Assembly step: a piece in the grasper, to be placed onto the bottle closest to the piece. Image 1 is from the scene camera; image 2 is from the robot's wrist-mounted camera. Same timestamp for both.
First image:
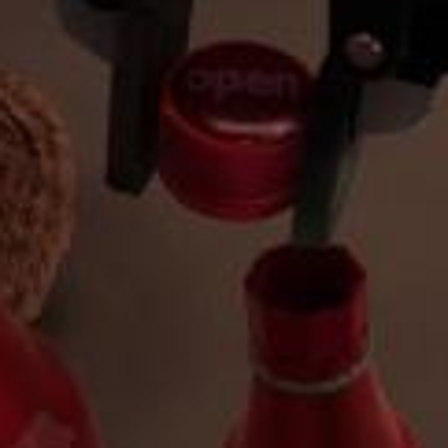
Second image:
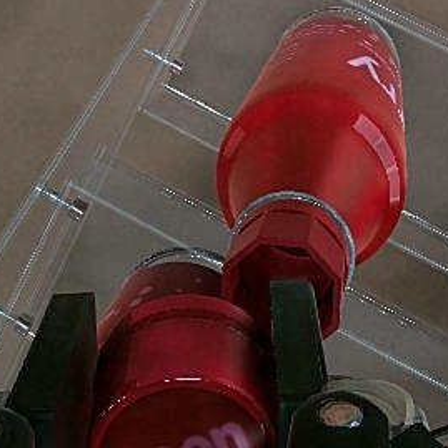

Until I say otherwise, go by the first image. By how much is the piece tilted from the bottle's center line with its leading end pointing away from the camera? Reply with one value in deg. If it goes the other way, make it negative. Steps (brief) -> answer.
If it were straight, the piece would be seen about 55° from end-on
It's seen about 43° from end-on
Its tail end leans 55 - 43 = 12° towards the camera, so its leading end points away from the camera
Final answer: 12
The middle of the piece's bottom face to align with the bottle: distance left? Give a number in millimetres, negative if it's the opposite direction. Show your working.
Leading end at (236, 159), bottle at (305, 277)
Gap along the axis ≈ 26.5 mm
Pushed straight on, it lands at (247, 269)
Its miss has a component of 57.0 px left
Scale that way ≈ 5.08 px/mm
Offset = 57.0 / 5.08 = 11.2 mm
Final answer: -11.2
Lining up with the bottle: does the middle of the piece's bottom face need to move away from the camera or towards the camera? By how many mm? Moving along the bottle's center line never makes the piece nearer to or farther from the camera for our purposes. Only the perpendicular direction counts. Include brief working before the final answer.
The first image: leading end at (236, 159), bottle at (305, 277)
The second image: leading end at (187, 375), bottle at (280, 296)
Let g be the gap along the axis, d the offset away from the first image's camera, and s the offset to the right in the first image
s ≈ -11.2 mm
In the first image it looks 21.7 mm out along the axis: 0.74 g + 0.67 d + 0.03 s = 21.7
In the second image it looks 15.3 mm out along the axis: 0.46 g - 0.73 d - 0.51 s = 15.3
Solving: g = 26.5 mm, d = 3.6 mm
Final answer: towards, 3.6 mm
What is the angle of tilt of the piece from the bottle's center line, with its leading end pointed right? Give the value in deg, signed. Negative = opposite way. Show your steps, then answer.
Leading end at (236, 159)
10 mm back along its center line: (239, 120)
If it were straight, that would be at (232, 113)
The difference has a component of 6.7 px right
At about 5.68 px/mm, that's 6.7 / 5.68 = 1.2 mm
Its tail end leans asin(1.2 / 10) = 7° that way, so its leading end points left
Final answer: -7
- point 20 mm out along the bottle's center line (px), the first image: (300, 195)
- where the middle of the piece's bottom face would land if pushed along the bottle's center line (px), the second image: (218, 296)
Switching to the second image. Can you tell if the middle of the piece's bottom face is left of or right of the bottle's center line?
left
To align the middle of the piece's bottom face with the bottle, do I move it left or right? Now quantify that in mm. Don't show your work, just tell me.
right, 10.9 mm
